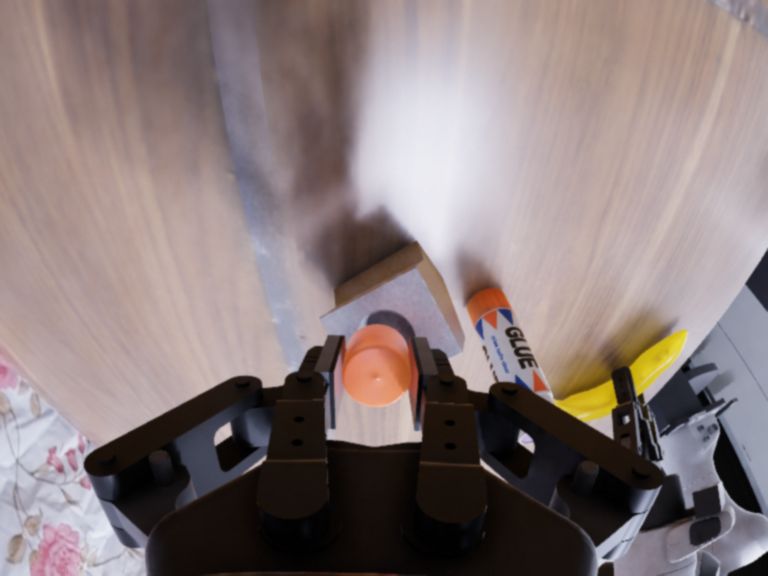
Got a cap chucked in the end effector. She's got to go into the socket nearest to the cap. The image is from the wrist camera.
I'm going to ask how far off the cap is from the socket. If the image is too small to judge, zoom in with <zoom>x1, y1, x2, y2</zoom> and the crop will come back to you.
<zoom>330, 270, 450, 390</zoom>
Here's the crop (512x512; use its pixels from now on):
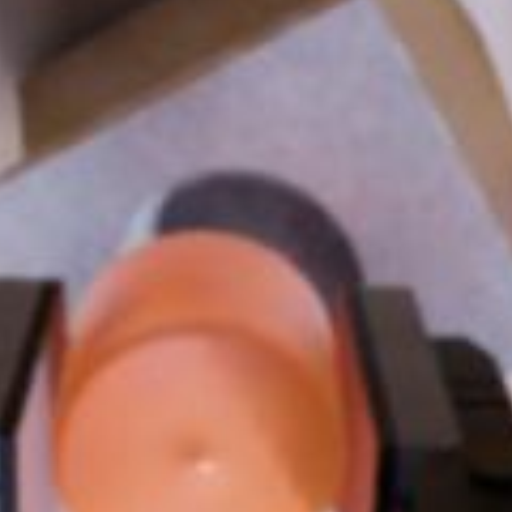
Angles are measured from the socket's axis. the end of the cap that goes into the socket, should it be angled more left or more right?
right
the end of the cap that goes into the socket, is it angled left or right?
left
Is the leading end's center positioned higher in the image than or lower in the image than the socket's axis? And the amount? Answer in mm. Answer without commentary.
lower, 2.1 mm
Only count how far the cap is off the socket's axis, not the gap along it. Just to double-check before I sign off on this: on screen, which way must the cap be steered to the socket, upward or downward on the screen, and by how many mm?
Upward, 2.1 mm
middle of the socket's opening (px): (238, 293)
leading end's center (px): (201, 358)
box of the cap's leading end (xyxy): [68, 231, 334, 477]
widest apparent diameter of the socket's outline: 257 px
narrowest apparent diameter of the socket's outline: 233 px
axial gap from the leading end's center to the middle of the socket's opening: 14.5 mm
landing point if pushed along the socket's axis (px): (237, 311)
